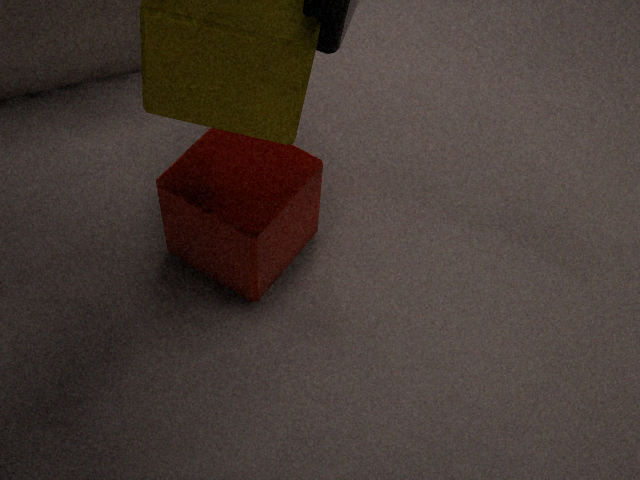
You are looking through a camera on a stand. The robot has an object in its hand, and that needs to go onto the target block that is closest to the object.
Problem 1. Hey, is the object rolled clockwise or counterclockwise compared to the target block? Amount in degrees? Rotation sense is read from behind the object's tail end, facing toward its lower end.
Counterclockwise, 25 degrees

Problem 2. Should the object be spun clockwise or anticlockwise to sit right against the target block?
clockwise

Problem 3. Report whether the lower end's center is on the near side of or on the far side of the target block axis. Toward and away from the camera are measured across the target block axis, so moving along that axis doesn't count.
Near side

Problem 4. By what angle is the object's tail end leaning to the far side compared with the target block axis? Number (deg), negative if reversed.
-6

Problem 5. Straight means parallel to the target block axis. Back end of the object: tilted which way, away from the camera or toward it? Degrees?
Toward the camera, 6°
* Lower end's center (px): (233, 74)
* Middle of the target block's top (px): (240, 170)
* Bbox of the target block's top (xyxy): [151, 107, 326, 240]
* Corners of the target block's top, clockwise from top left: (151, 180), (227, 107), (326, 159), (254, 240)
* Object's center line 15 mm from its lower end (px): (239, 21)
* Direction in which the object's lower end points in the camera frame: [-0.16, 0.50, 0.85]
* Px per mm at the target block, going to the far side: 3.2
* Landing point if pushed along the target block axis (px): (237, 176)
